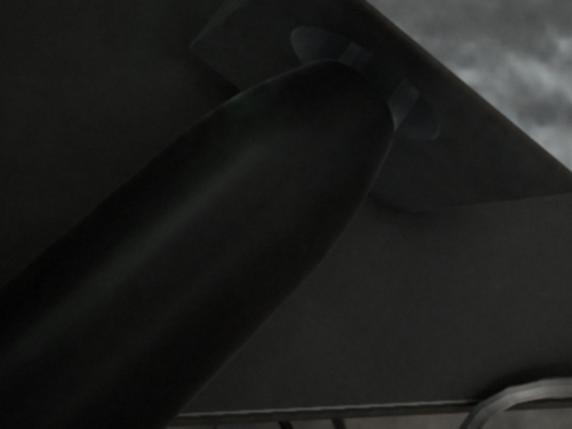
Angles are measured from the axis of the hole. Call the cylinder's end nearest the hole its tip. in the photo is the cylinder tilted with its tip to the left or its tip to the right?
right
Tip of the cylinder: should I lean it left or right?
Left.
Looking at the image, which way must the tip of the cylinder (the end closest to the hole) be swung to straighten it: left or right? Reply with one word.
left
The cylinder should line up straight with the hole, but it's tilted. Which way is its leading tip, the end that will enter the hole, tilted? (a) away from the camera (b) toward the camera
a
